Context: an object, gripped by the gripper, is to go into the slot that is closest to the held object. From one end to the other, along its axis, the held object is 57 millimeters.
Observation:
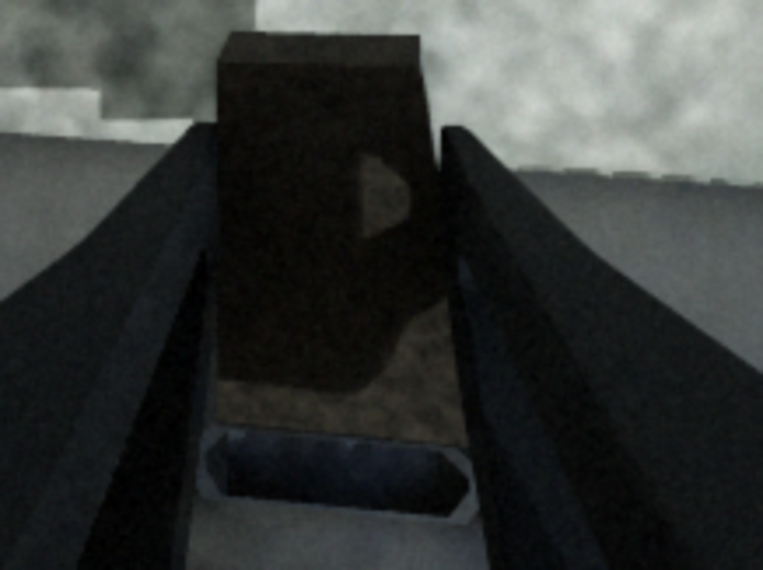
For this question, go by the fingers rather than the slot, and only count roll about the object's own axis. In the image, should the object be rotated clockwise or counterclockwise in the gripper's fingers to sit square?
counterclockwise
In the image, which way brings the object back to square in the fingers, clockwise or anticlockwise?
anticlockwise
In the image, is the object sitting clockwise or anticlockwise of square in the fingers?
clockwise
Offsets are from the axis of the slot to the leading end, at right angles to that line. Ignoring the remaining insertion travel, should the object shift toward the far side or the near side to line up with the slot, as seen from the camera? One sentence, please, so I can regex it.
It should shift toward the near side.
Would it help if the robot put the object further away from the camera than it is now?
No
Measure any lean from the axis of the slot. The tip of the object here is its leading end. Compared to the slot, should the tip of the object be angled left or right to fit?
Left.
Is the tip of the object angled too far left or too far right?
Too far right
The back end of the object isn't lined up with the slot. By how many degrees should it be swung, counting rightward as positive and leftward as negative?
+6°
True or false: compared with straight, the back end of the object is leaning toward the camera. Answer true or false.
false
